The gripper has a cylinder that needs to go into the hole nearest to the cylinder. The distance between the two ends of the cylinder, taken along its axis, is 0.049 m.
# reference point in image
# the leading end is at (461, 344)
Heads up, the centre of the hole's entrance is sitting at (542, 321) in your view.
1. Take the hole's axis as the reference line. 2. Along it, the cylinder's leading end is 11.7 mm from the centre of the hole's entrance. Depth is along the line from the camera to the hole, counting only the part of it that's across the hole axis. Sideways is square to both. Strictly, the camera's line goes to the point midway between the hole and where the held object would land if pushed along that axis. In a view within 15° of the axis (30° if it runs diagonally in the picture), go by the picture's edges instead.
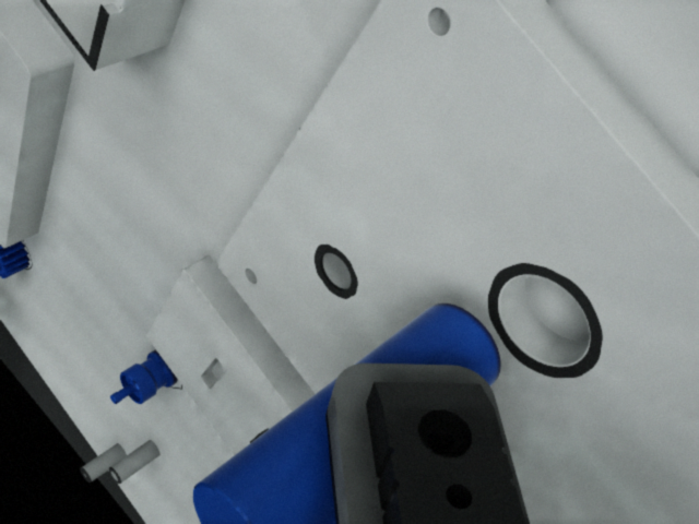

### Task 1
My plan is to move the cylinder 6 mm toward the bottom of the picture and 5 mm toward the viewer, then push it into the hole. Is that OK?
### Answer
Yes. It's already straight, so go ahead.
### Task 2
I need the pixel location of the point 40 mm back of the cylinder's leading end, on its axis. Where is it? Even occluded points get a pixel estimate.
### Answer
(282, 493)
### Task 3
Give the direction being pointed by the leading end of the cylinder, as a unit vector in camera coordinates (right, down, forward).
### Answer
[0.68, -0.44, 0.59]
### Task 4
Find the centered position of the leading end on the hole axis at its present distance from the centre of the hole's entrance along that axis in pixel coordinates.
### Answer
(502, 358)
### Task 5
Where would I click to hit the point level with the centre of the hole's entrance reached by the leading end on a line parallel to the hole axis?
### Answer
(502, 310)
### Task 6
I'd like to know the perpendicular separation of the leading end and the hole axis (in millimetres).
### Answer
8 mm
